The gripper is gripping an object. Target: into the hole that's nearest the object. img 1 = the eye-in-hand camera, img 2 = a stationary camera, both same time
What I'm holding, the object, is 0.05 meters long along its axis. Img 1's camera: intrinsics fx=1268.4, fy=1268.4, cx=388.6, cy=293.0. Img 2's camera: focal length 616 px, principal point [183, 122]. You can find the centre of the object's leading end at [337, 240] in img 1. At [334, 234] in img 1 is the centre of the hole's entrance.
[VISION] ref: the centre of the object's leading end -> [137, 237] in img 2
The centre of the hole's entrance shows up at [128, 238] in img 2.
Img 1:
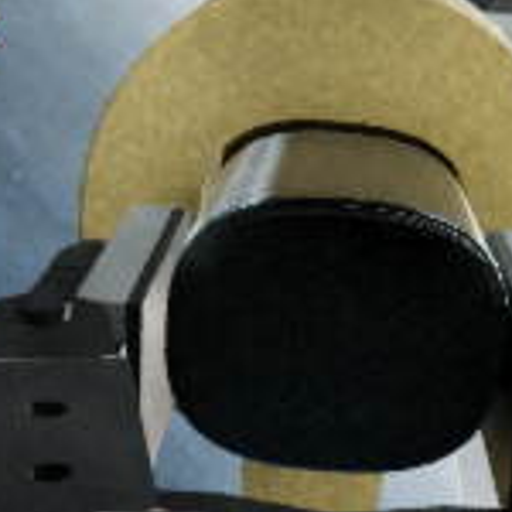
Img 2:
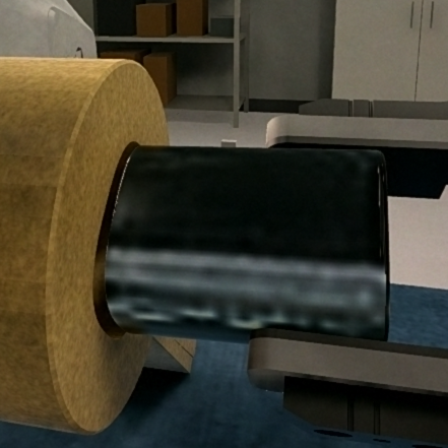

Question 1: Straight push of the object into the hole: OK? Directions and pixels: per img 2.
Not yet. Swing the object's back end 2.1° farther from the camera, pivoting on its leading end. Then slide it straight in.
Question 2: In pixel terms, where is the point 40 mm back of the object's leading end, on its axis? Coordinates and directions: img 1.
[336, 317]
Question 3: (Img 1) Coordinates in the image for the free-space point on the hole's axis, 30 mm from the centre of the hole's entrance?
[328, 297]
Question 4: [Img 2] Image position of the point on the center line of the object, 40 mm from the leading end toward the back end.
[332, 248]
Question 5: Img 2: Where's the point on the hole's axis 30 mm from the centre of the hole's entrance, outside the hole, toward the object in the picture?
[271, 251]
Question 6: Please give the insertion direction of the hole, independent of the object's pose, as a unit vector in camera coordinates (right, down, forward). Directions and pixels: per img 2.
[-0.97, -0.04, 0.23]
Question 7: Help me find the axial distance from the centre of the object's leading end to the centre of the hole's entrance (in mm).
1.9 mm
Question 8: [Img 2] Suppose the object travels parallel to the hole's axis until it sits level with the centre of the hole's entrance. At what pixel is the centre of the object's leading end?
[128, 236]
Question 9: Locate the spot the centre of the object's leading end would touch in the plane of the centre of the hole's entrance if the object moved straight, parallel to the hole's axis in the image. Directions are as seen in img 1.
[337, 237]
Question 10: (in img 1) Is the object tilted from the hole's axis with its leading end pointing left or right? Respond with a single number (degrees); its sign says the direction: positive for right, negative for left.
-0.9
